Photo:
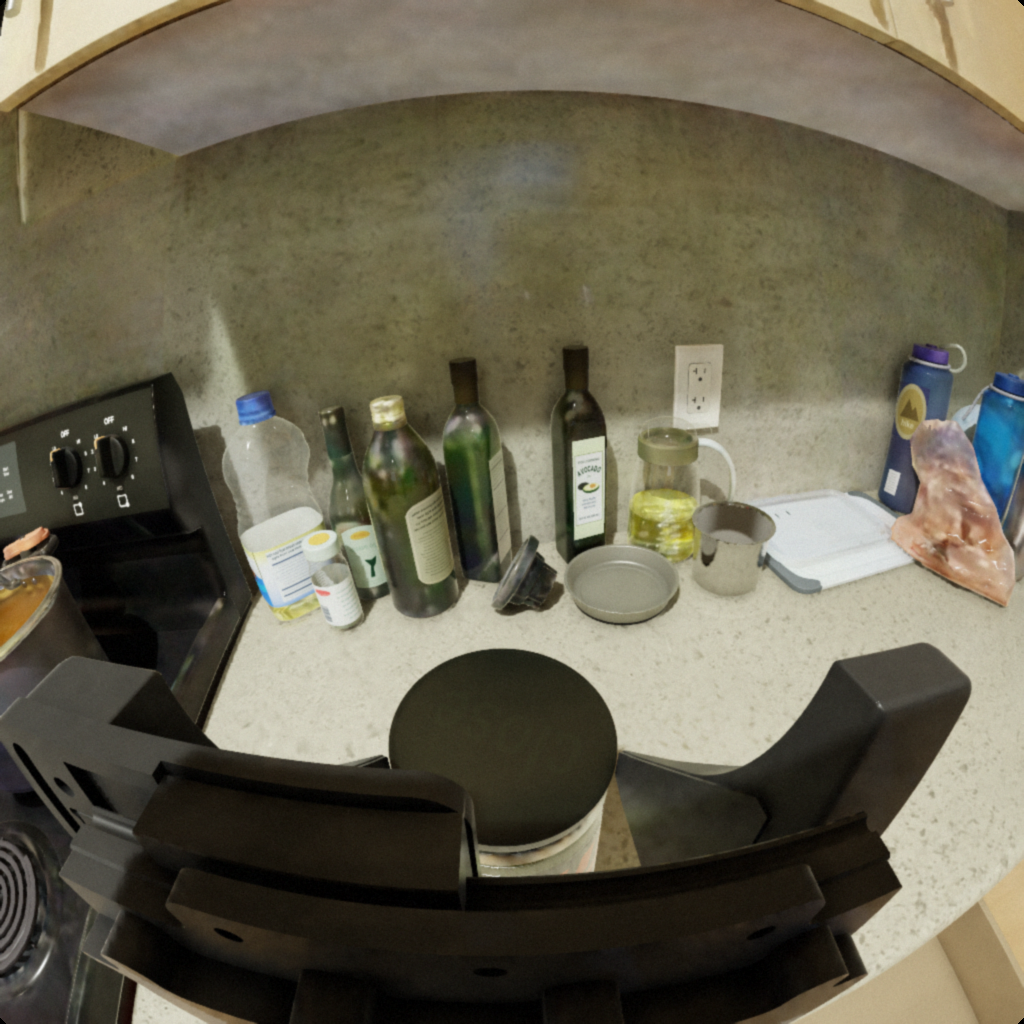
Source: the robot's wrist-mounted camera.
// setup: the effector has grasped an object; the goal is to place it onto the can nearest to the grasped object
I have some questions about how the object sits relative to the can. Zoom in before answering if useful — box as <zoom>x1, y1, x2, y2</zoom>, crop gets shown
<zoom>340, 580, 660, 900</zoom>
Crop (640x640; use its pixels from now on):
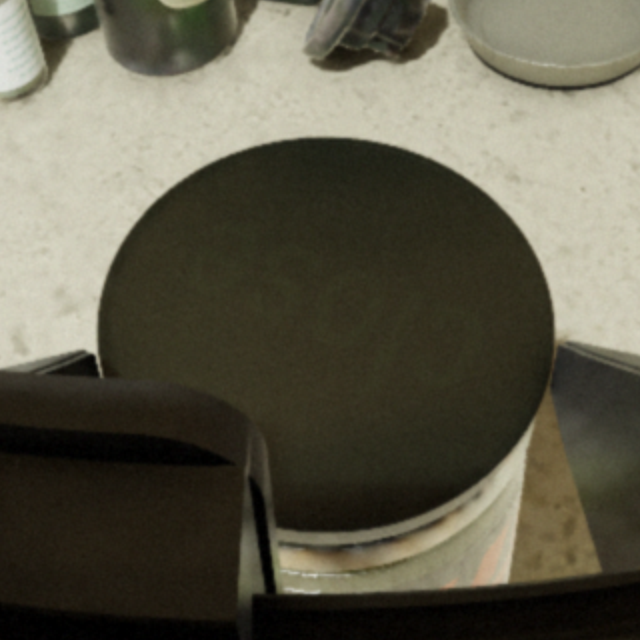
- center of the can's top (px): (328, 366)
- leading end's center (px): (326, 335)
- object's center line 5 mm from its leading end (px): (325, 322)
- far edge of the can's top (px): (303, 217)
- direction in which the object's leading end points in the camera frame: [-0.01, 0.81, 0.59]
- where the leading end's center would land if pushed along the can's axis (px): (330, 359)
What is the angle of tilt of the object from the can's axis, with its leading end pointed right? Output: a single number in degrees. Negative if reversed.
-4.1
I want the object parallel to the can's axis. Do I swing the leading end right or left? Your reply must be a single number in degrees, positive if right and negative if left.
+4.1
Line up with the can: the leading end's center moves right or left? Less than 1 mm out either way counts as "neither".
neither
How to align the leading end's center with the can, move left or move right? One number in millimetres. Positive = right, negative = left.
-0.5
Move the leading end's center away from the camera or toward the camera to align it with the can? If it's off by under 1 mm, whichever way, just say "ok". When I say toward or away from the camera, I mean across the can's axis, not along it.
toward
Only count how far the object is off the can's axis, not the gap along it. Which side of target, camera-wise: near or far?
Far.
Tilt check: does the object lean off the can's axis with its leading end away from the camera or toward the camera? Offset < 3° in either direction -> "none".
away
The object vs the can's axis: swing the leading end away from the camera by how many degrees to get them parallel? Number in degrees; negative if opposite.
-8.4
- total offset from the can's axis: 1.6 mm
